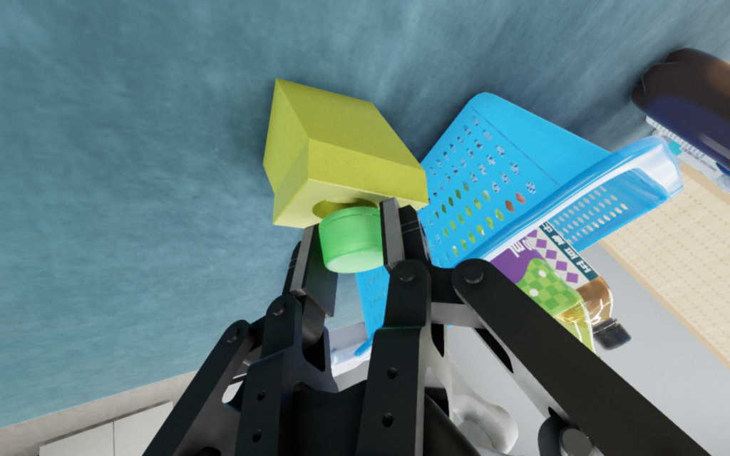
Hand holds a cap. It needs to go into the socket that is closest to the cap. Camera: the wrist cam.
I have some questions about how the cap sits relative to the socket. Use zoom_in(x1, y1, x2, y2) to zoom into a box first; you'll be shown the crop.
zoom_in(250, 120, 420, 290)
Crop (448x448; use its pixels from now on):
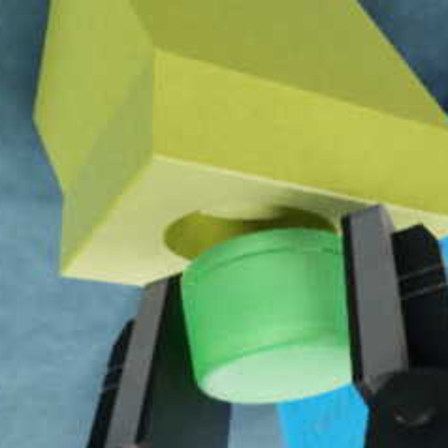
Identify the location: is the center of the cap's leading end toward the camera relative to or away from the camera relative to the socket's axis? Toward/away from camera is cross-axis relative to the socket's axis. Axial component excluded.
Toward
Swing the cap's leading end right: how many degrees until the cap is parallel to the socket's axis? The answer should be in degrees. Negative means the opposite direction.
7
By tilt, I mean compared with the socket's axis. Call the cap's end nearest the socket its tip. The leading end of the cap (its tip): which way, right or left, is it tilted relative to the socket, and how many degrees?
Left, 7°
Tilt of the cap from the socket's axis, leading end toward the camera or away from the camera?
Away
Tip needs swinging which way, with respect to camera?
Toward the camera.
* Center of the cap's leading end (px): (272, 273)
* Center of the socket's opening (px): (251, 239)
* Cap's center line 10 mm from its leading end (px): (281, 327)
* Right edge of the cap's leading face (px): (361, 262)
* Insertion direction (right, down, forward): [-0.04, -0.95, 0.32]
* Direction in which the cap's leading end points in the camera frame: [-0.16, -0.89, 0.42]
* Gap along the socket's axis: 10.4 mm
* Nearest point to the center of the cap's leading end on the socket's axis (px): (252, 293)
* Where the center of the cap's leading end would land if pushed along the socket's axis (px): (270, 216)
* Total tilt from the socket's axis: 10°
